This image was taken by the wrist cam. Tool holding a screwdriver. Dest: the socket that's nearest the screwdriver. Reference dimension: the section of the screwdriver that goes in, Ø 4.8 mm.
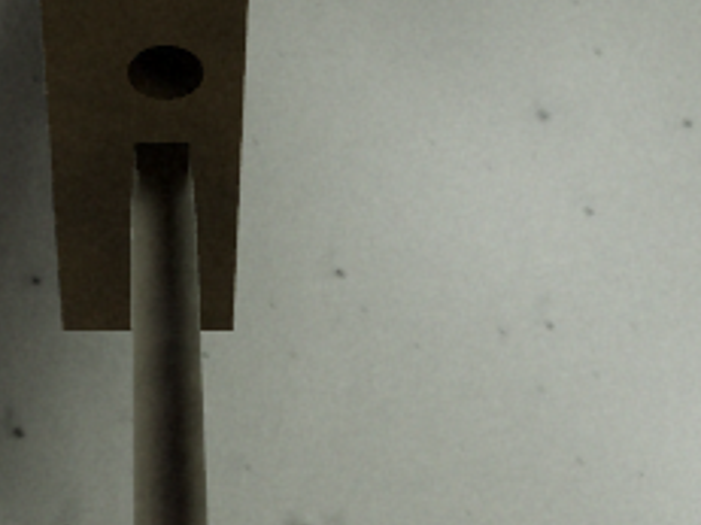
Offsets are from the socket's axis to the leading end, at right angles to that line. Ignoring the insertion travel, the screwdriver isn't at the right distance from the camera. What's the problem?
It's too far from the camera.
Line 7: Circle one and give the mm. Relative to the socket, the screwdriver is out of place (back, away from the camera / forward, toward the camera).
Back, away from the camera, 5 mm
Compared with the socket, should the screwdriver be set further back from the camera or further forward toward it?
Further forward
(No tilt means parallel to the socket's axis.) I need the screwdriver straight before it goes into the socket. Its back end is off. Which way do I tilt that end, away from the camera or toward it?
Away from the camera.
